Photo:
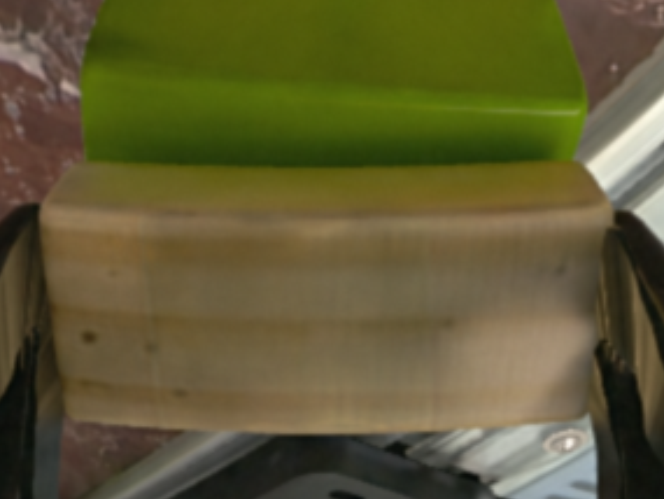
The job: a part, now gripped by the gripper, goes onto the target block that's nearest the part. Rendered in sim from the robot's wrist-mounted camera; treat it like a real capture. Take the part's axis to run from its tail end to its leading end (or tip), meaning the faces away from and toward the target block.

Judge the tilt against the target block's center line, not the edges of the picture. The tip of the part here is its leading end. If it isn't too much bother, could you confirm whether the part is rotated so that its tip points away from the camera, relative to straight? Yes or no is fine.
Yes

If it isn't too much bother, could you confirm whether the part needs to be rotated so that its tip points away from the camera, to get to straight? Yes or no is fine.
No

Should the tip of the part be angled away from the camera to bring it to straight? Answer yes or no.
no

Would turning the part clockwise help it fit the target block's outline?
Yes.

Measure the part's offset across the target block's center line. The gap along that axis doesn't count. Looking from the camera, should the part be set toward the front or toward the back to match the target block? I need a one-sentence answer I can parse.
It should be set toward the front.

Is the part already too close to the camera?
No

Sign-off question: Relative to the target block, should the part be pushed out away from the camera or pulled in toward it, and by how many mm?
In toward the camera, 6.6 mm

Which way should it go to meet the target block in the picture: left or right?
Left
